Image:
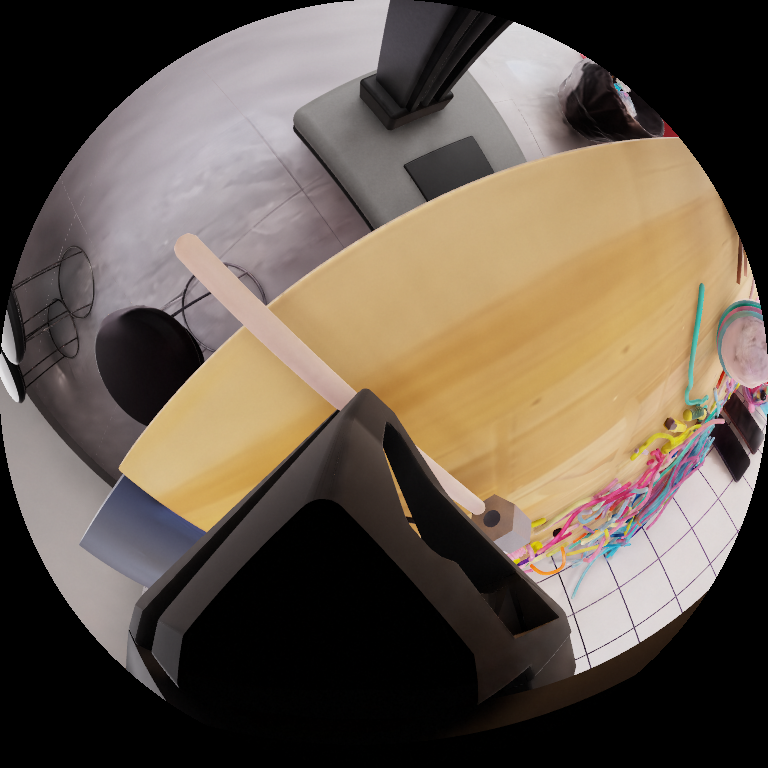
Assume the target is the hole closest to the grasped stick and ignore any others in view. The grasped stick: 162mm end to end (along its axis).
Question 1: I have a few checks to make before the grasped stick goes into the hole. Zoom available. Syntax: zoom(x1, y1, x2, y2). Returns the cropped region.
zoom(430, 460, 530, 560)
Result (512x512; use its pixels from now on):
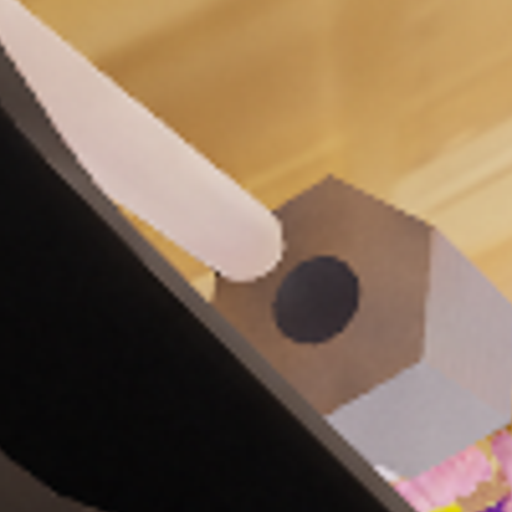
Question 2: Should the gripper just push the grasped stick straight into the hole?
Not yet. Swing the grasped stick's rear end 3° toward the bottom of the picture, pivoting on its leading end. Move the grasped stick 3.6 mm to the right and 5.7 mm toward the bottom of the picture. Then push it straight in.
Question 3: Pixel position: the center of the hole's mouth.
(316, 300)
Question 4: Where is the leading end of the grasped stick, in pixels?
(259, 253)
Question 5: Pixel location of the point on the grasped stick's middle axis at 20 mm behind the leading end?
(172, 186)
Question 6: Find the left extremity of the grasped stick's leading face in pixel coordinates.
(231, 265)
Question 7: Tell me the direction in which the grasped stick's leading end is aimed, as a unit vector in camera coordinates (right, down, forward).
[0.64, 0.63, 0.43]
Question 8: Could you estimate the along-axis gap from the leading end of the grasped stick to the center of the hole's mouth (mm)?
3.9
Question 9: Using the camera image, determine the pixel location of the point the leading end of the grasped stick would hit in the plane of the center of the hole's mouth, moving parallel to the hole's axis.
(273, 263)
